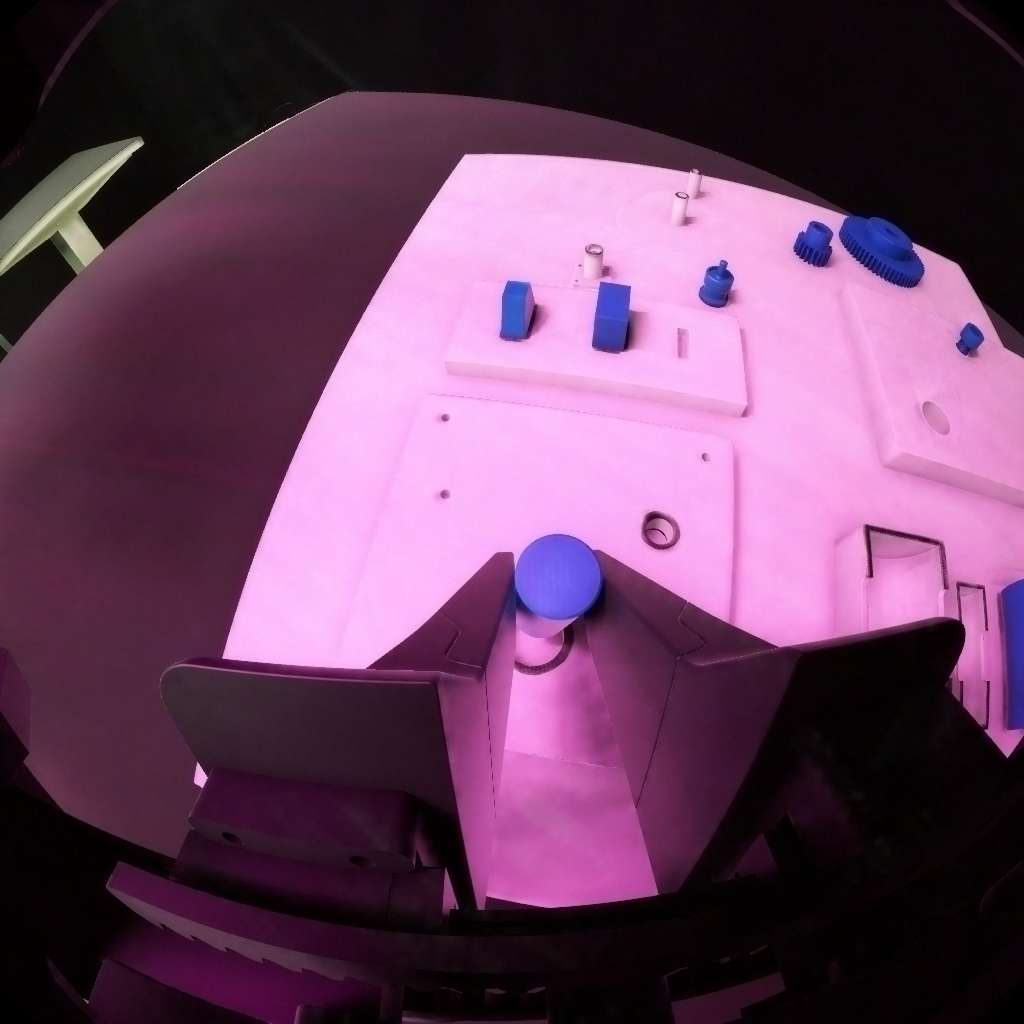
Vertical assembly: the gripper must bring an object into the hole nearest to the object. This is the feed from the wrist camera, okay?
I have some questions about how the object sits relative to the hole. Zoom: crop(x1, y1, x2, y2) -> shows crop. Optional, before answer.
crop(460, 500, 650, 690)
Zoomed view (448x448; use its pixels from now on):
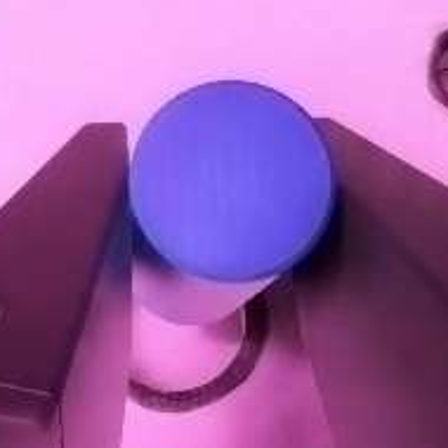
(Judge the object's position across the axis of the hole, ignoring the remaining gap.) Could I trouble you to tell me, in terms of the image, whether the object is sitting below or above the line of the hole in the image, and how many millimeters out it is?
Above, 7 mm
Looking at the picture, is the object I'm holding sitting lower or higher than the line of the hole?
higher
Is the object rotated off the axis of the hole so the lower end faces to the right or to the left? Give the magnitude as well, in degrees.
Left, 4°
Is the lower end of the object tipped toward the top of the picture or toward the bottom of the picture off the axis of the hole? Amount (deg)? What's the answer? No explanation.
Up, 5°
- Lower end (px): (190, 259)
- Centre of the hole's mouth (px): (173, 319)
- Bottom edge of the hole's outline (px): (174, 391)
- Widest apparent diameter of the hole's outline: 145 px
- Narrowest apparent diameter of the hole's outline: 139 px
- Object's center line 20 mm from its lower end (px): (204, 234)
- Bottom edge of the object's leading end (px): (191, 326)
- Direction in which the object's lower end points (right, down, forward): [-0.01, 0.32, 0.95]
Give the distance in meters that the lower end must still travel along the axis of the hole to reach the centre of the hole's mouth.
Unclear from nearly end-on: probably 0.000 to 0.010 m. A side view would settle it.
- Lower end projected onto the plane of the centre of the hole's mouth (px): (190, 262)
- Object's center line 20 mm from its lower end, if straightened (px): (189, 217)
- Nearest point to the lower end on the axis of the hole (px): (173, 317)
